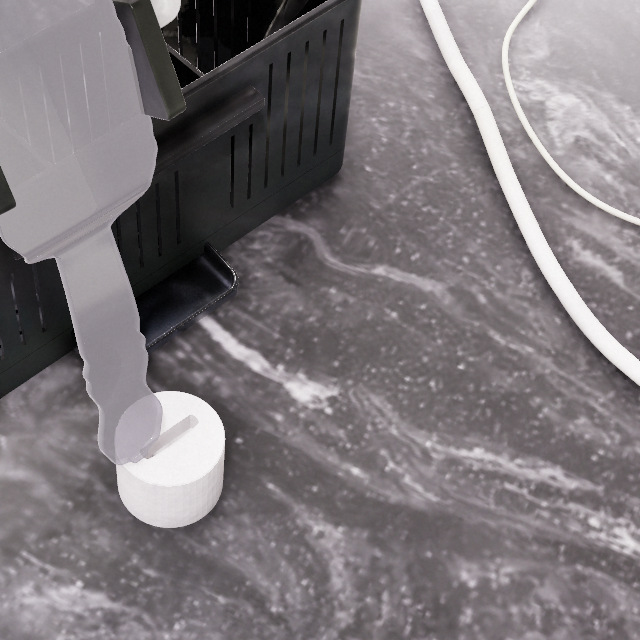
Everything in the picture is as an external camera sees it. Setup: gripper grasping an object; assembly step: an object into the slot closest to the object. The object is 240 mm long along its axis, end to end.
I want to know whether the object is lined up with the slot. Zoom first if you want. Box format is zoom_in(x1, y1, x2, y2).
zoom_in(0, 260, 310, 570)
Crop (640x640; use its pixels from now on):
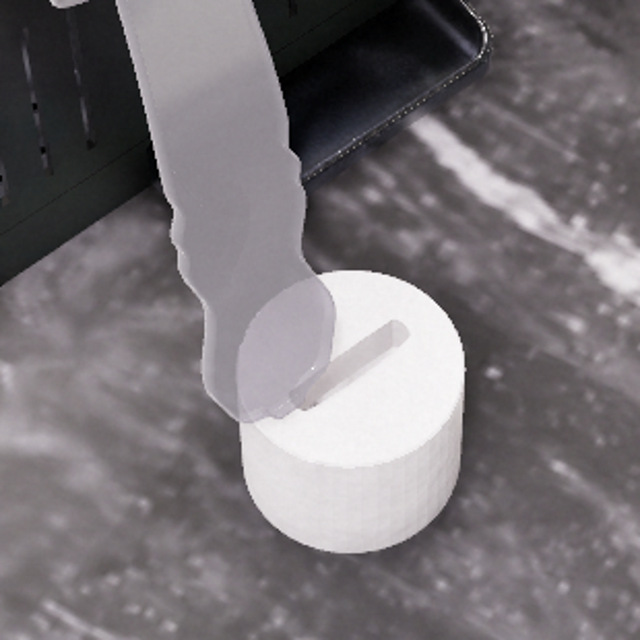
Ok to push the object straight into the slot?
Not yet. Swing the object's top 7° right and 10° toward the camera, pivoting on its leading end. Move the object 11.5 mm right and 9.3 mm away from the camera. Then slide it straight in.
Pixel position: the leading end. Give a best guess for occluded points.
(288, 410)
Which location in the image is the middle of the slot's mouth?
(350, 365)
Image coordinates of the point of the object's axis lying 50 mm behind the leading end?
(243, 221)
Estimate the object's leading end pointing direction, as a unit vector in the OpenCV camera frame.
[0.06, 0.70, 0.71]
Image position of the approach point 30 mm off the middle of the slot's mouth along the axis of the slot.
(349, 278)
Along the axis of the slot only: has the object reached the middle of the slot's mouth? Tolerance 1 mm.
Yes
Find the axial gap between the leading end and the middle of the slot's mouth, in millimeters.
0.8 mm
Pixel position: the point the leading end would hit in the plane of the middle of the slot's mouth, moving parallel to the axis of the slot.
(288, 412)
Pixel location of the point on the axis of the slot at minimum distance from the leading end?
(350, 363)
